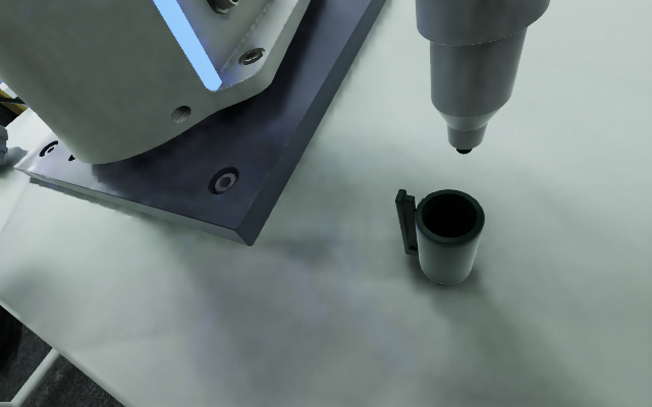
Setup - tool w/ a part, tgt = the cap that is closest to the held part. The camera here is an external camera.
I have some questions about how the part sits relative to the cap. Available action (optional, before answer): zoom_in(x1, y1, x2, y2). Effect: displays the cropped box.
zoom_in(320, 0, 620, 300)
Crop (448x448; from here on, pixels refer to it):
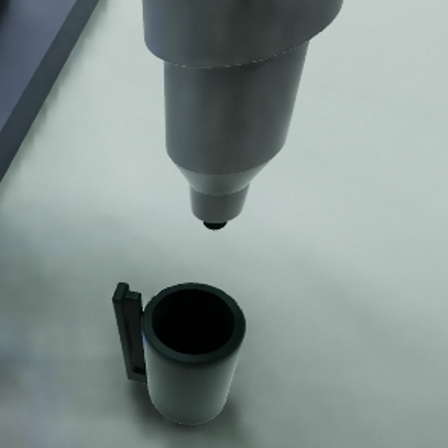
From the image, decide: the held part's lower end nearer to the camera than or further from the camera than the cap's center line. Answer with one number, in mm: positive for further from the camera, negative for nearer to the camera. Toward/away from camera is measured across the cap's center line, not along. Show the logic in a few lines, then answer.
Leading end at (214, 225), cap at (191, 320)
Gap along the axis ≈ 17.5 mm
Pushed straight in, it lands at (208, 290)
Its miss has a component of 31.6 px further from the camera
Scale that way ≈ 4.55 px/mm
Offset = 31.6 / 4.55 = 6.9 mm
Answer: +6.9
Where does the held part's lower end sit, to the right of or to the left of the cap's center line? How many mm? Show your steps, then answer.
Leading end at (214, 225), cap at (191, 320)
Gap along the axis ≈ 17.5 mm
Pushed straight in, it lands at (208, 290)
Its miss has a component of 14.2 px to the right
Scale that way ≈ 5.94 px/mm
Offset = 14.2 / 5.94 = 2.4 mm
Answer: 2.4 mm right
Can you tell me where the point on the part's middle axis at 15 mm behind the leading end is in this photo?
(222, 143)
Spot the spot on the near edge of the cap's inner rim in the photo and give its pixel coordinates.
(188, 354)
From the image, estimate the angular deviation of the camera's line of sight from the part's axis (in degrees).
43
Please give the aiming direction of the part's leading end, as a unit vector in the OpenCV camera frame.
[0.30, 0.56, 0.77]
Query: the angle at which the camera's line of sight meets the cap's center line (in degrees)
31
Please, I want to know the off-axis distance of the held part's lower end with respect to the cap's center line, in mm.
7.3
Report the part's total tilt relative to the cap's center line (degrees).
1
